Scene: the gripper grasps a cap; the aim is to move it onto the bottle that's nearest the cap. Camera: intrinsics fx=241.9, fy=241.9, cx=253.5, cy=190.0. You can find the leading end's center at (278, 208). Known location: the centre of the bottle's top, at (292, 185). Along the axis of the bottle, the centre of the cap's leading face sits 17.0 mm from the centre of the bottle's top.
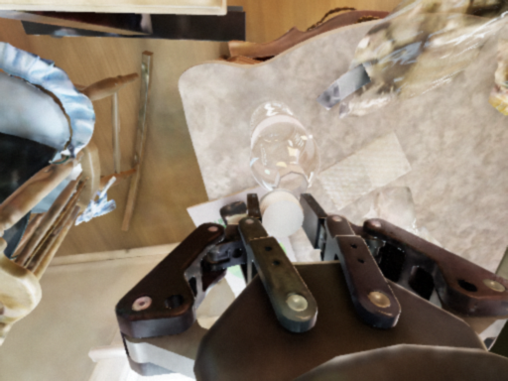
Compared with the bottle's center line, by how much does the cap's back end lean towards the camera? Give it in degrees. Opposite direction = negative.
6
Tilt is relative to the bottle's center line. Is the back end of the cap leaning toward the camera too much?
Yes
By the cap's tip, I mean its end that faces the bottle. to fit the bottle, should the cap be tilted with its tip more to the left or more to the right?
right
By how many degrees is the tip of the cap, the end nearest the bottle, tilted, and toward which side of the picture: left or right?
5° to the left
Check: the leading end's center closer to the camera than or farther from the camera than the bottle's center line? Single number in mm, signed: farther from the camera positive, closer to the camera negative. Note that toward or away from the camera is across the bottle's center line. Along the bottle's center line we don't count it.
5.6
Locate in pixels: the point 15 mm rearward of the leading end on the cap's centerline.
(282, 218)
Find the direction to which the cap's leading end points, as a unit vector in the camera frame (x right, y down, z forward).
[-0.07, -0.37, 0.93]
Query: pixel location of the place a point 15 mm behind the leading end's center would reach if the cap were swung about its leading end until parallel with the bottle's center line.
(281, 221)
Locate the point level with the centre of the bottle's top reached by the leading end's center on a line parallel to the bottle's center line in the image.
(276, 196)
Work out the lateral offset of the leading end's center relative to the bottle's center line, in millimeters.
14.7 mm
